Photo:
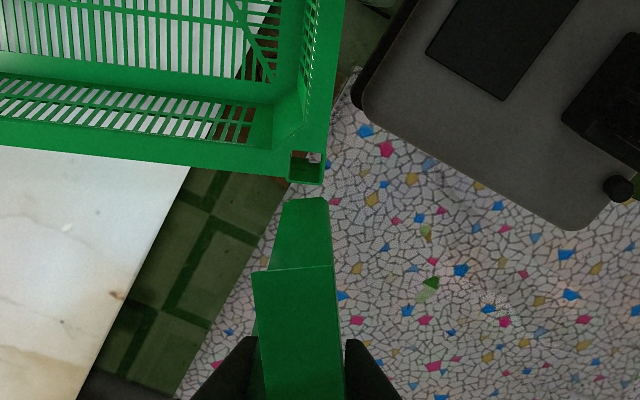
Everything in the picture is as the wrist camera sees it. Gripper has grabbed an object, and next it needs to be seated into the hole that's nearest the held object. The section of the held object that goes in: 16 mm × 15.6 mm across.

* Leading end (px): [308, 214]
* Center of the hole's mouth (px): [305, 166]
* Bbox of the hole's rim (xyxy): [287, 149, 324, 183]
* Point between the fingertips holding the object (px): [302, 359]
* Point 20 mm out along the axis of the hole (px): [304, 183]
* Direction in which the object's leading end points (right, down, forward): [-0.01, -0.24, 0.97]
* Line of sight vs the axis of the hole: 23°
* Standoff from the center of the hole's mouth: 29 mm
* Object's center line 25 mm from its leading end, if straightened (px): [306, 243]
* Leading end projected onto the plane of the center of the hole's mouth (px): [310, 187]

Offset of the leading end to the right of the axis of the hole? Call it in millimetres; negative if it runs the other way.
3

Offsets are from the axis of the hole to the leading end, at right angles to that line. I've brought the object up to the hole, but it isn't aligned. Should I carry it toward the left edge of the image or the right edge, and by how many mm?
The left edge, 3 mm

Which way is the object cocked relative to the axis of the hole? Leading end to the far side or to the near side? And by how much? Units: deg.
13° to the far side

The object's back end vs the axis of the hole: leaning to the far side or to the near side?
Near side

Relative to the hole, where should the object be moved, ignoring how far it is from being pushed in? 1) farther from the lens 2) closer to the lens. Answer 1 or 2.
2

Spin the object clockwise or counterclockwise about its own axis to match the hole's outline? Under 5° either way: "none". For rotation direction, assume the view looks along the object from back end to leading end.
Clockwise

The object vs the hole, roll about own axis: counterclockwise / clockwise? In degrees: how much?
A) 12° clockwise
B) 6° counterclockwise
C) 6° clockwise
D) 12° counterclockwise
D

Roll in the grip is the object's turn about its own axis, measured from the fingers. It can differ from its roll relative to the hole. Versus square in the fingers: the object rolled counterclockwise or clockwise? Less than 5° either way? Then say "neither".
Counterclockwise
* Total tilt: 13°
